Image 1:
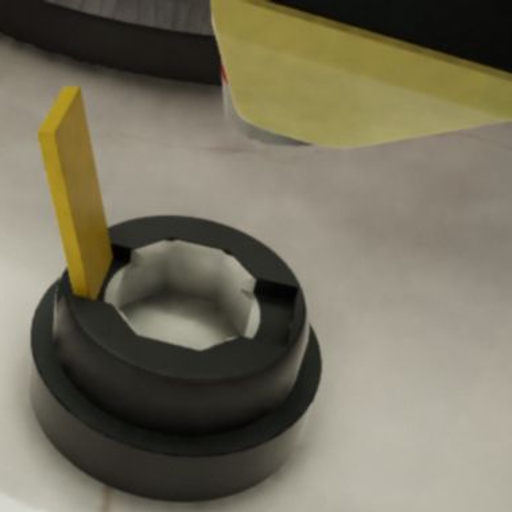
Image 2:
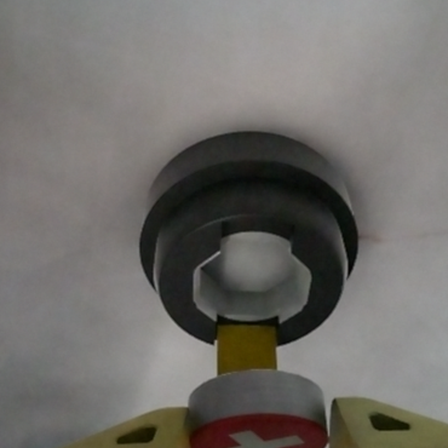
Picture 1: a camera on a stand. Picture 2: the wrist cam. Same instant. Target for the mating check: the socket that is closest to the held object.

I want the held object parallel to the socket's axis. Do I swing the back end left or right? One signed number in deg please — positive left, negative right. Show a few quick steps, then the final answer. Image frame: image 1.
Leading end at (302, 105)
10 mm back along its center line: (300, 42)
If it were straight, that would be at (317, 42)
The difference has a component of 17.2 px left
At about 7.43 px/mm, that's 17.2 / 7.43 = 2.3 mm
Its back end leans asin(2.3 / 10) = 13° that way, so its leading end points right
Final answer: -13
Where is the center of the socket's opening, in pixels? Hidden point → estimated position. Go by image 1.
(195, 292)
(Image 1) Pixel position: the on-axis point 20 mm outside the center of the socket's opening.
(213, 200)
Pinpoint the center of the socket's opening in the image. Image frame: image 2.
(252, 283)
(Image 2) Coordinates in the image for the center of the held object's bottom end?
(255, 399)
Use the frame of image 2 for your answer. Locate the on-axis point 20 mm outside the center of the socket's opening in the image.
(256, 351)
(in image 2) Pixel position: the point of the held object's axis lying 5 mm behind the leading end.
(257, 428)
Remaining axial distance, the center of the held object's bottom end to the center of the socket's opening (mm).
38.6 mm
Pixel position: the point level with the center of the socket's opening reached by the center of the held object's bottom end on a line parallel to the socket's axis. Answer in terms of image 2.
(246, 249)
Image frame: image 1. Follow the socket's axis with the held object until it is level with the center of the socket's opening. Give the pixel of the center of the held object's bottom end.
(253, 298)
